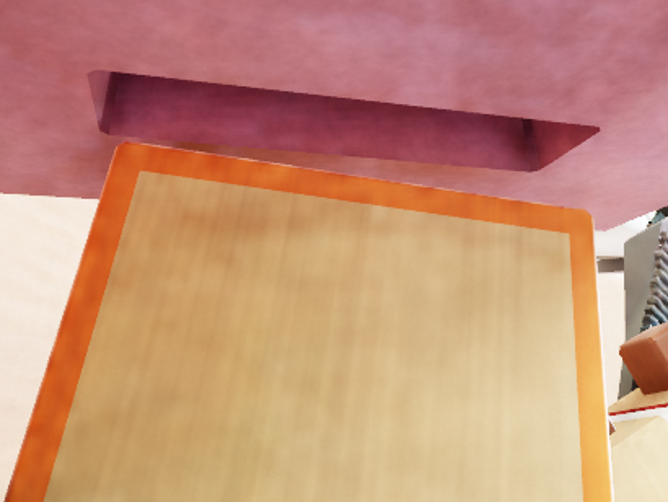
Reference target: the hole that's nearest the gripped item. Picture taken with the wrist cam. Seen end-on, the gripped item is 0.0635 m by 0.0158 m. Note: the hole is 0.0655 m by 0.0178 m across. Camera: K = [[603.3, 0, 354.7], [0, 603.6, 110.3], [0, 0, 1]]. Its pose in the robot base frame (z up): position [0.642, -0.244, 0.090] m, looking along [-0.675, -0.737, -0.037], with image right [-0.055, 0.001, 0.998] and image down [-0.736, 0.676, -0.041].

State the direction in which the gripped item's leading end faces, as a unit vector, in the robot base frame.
[0.34, -0.93, 0.13]
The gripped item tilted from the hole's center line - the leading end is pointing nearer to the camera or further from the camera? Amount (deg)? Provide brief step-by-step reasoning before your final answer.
If it were straight, the gripped item would be seen about 71° from end-on
It's seen about 71° from end-on
Its back end leans 71 - 71 = 0°
So: 0°
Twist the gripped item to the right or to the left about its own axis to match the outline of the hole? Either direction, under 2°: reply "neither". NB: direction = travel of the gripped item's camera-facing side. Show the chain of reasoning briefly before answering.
Across its leading end, its midline runs from x=129, y=159 to x=570, y=224
Matched to the hole, that would run from x=124, y=146 to x=554, y=232
So it's rolled about 9° to the left
So: Right
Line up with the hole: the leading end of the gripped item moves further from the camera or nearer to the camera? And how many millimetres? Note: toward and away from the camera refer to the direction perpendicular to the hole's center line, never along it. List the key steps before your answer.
Leading end at x=355, y=192, hole at x=355, y=130
Gap along the axis ≈ 5.9 mm
Pushed straight in, it lands at x=354, y=154
Its miss has a component of 23.1 px further from the camera
Scale that way ≈ 2.83 px/mm
Offset = 23.1 / 2.83 = 8.2 mm
So: Nearer, 8.2 mm
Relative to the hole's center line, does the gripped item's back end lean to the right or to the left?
Left
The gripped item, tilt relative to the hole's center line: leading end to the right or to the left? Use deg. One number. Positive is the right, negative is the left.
7
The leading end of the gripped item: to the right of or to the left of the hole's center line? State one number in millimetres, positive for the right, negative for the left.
-0.2
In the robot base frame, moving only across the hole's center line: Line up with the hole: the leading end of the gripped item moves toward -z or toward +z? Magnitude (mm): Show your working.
Move to the right ≈ 0.2 mm, along [-0.04, -0.02, 1.00]
Move further from the camera ≈ -8.2 mm, along [-0.93, -0.36, -0.04]
z: 0.2 × 1.0 + -8.2 × -0.04 = 0.5 mm
So: +z, 0.5 mm
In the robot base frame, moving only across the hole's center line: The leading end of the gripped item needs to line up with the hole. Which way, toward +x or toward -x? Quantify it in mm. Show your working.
Move to the right ≈ 0.2 mm, along [-0.04, -0.02, 1.00]
Move further from the camera ≈ -8.2 mm, along [-0.93, -0.36, -0.04]
x: 0.2 × -0.04 + -8.2 × -0.93 = 7.6 mm
So: +x, 7.6 mm
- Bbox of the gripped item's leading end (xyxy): [116, 136, 596, 238]
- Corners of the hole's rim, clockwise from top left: x=85, y=68, x=605, y=127, x=536, y=172, x=100, y=134
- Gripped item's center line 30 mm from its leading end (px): x=327, y=430
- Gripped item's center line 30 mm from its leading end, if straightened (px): x=360, y=431
